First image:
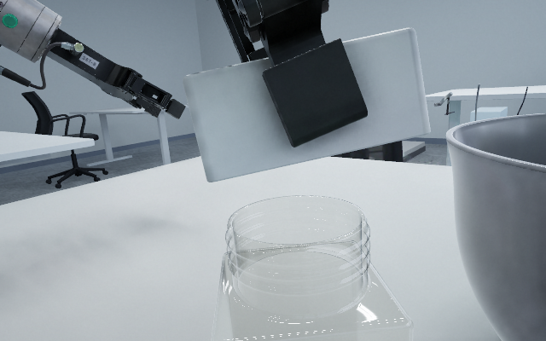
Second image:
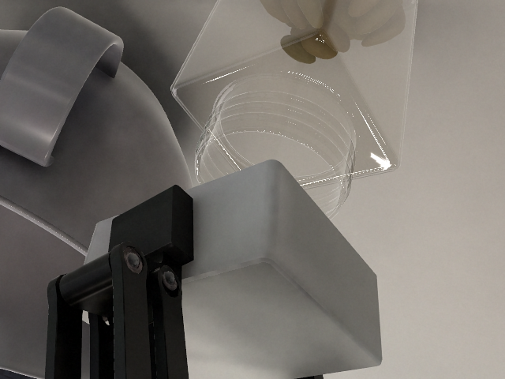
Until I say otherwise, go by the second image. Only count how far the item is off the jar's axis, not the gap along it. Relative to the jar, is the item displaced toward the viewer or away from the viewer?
Away from the viewer

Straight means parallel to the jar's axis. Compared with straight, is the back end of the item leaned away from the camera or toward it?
Toward the camera

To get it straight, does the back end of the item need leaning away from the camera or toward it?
Away from the camera

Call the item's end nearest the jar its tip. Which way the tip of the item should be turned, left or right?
It should be turned to the right.

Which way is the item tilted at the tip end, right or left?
Left

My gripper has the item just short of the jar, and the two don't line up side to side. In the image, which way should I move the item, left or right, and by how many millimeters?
Right, 1.9 mm

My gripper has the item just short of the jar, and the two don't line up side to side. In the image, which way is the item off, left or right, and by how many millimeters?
Left, 1.9 mm
